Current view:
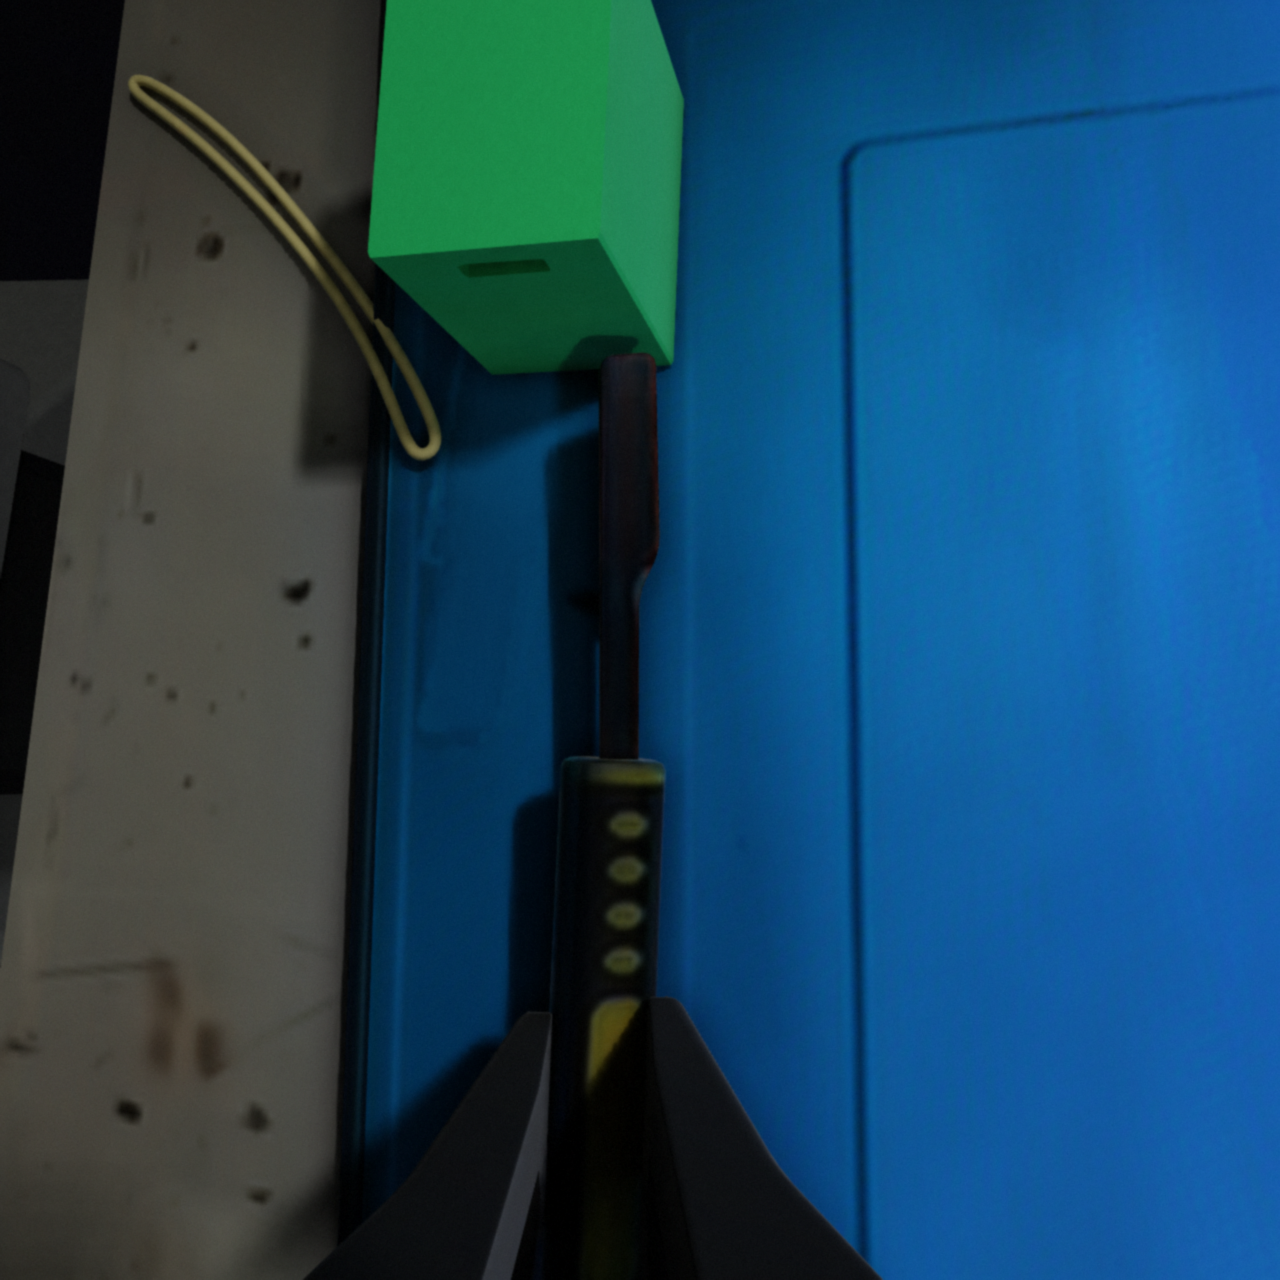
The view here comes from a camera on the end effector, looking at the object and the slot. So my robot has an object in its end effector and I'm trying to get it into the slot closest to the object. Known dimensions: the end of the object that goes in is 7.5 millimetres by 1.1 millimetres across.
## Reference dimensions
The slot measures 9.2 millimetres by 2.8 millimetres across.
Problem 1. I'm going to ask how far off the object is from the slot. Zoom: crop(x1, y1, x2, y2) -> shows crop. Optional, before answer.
crop(450, 110, 990, 650)
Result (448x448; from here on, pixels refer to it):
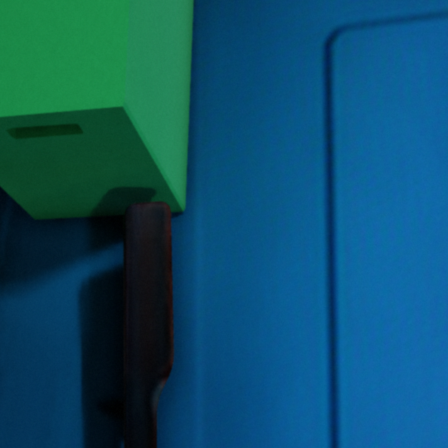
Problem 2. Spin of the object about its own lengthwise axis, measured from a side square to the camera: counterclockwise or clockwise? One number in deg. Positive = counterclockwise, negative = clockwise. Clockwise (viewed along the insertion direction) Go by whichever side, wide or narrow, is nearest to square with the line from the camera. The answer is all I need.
-16
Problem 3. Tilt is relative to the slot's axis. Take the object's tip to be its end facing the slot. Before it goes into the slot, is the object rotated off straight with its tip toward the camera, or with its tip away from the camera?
It's rotated with its tip toward the camera.
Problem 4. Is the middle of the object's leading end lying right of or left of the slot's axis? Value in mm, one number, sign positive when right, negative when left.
13.5
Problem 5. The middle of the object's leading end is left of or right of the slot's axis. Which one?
right
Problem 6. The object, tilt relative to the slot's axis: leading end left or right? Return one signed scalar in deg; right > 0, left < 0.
-1
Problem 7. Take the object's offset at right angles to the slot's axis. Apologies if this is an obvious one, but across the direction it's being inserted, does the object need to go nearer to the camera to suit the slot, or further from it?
nearer
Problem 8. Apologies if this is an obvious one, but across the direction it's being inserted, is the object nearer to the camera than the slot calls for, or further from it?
further
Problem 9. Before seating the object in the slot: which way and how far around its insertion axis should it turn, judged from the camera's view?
counterclockwise 31°
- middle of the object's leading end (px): x=149, y=200
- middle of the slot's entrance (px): x=44, y=131
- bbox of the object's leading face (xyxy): [125, 196, 171, 204]
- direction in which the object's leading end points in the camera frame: [0.04, -1.00, 0.06]
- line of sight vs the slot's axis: 64°
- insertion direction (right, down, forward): [0.04, -0.99, 0.11]
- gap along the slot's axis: 3.5 mm
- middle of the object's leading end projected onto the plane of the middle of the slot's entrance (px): x=150, y=174
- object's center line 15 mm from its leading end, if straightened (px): x=144, y=311
